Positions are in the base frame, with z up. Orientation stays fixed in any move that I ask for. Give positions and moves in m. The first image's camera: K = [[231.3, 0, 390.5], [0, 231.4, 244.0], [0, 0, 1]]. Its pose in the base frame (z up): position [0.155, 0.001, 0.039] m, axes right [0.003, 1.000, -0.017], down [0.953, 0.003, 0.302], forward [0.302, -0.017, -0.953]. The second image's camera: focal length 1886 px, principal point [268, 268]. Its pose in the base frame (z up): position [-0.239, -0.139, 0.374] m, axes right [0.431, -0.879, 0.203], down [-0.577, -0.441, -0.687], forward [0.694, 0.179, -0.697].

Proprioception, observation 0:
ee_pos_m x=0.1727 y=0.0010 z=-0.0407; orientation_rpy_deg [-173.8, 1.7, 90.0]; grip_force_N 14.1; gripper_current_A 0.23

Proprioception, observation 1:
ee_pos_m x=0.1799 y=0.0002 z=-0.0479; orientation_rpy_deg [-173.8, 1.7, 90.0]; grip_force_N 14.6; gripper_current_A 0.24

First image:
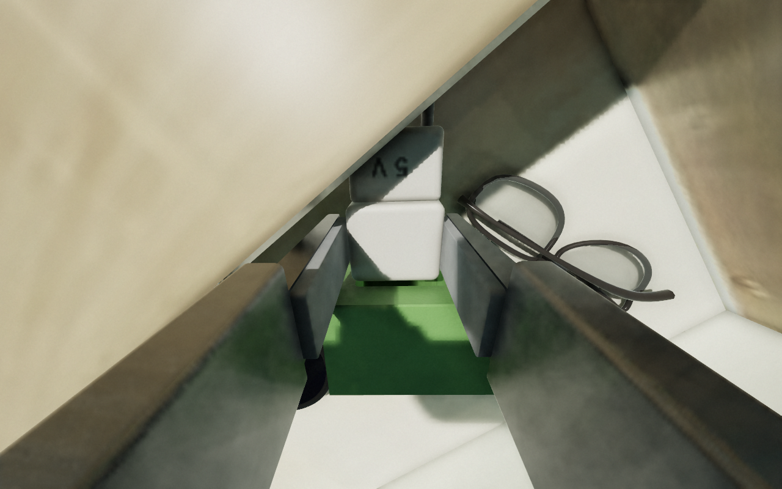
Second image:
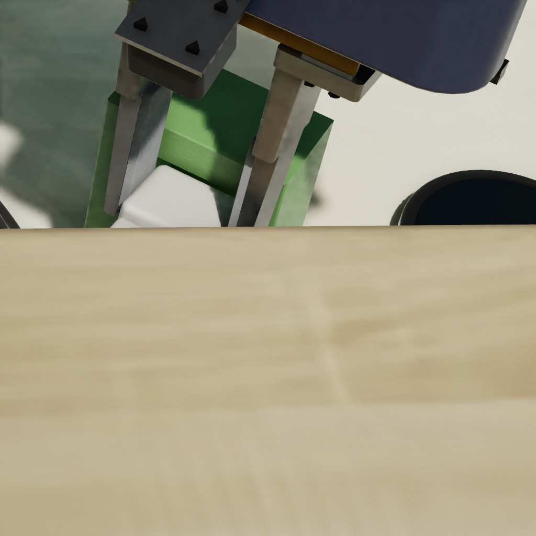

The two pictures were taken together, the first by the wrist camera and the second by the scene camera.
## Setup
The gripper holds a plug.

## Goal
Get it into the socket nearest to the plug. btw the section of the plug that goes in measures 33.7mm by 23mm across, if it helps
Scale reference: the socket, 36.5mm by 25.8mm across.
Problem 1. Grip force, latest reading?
14.6 N
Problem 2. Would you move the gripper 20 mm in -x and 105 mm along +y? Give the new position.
x=0.1599 y=0.1052 z=-0.0479
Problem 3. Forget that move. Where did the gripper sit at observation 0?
x=0.1727 y=0.0010 z=-0.0407
